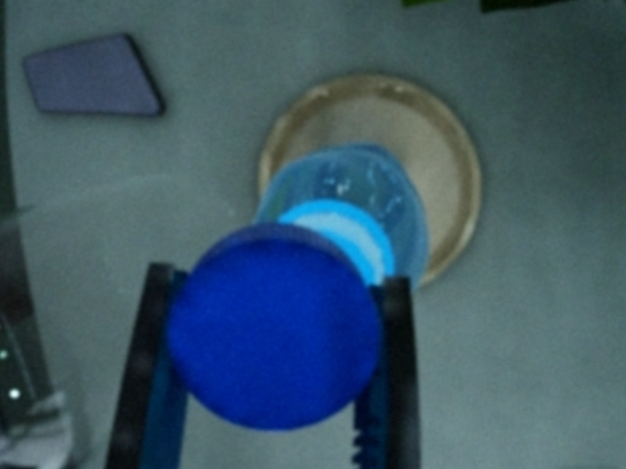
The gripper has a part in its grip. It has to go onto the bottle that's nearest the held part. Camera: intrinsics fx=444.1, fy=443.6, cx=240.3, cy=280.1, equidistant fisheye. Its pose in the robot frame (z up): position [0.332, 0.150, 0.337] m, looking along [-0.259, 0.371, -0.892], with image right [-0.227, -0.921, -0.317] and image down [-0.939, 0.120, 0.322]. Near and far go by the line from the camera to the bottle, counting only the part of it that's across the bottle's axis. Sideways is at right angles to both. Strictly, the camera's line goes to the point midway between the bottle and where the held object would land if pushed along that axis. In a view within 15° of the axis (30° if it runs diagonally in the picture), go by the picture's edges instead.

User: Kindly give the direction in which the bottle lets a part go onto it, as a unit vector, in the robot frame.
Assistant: [0.00, 0.00, -1.00]
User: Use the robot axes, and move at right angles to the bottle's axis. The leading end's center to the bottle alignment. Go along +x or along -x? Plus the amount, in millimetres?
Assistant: 3.3 mm -x
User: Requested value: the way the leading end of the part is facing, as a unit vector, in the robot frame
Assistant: [0.03, 0.22, -0.98]
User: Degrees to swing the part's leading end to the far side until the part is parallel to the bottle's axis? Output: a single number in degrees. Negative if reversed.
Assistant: -6.7
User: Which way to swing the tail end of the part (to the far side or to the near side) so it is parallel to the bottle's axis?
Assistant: far side
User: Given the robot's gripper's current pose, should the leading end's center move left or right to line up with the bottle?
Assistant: right
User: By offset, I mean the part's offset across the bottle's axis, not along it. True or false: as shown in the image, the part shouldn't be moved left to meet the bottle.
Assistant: True
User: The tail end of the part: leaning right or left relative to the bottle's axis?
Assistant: right
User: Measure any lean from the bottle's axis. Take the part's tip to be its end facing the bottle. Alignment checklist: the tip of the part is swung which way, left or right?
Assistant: left
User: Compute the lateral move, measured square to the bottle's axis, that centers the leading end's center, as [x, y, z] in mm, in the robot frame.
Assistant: [-3.3, -5.3, 0.0]
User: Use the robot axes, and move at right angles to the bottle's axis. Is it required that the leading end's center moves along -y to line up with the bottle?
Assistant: yes
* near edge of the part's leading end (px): (316, 229)
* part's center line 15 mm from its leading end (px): (274, 336)
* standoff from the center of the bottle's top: 20.8 mm
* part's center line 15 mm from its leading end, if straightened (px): (257, 337)
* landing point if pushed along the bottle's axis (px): (295, 279)
